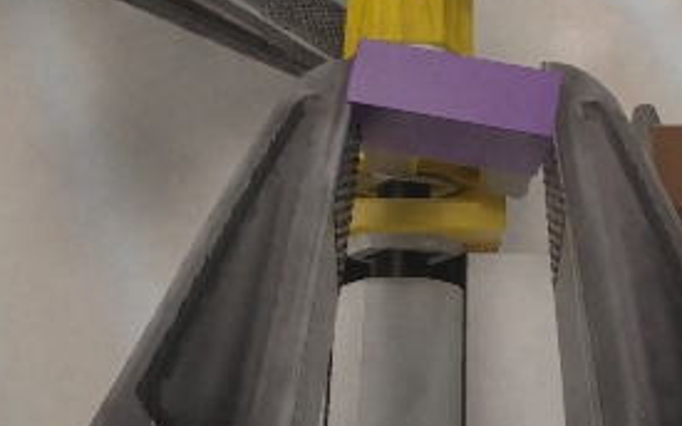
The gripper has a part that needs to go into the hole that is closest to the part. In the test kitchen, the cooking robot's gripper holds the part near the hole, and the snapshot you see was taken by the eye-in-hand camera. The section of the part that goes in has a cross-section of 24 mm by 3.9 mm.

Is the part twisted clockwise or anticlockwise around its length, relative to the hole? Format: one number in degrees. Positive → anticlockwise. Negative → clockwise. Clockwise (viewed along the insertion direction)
-10

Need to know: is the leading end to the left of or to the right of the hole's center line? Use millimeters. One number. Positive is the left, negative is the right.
-6.9

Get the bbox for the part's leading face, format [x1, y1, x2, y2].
[372, 157, 521, 200]

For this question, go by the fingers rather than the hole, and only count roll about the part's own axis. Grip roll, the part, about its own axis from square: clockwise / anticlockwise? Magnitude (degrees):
Clockwise, 9 degrees

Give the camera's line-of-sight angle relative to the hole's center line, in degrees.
14 degrees

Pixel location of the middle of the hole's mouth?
(401, 180)

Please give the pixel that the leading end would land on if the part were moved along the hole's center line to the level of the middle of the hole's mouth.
(447, 179)

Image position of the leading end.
(447, 178)

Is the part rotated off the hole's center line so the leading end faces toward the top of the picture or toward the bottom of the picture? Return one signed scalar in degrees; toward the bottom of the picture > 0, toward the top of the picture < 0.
0

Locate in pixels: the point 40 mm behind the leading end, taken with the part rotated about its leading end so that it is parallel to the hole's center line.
(454, 91)

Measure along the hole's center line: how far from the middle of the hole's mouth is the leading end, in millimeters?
Unclear when looking along the axis: about 0 to 7 mm. A side view would help.
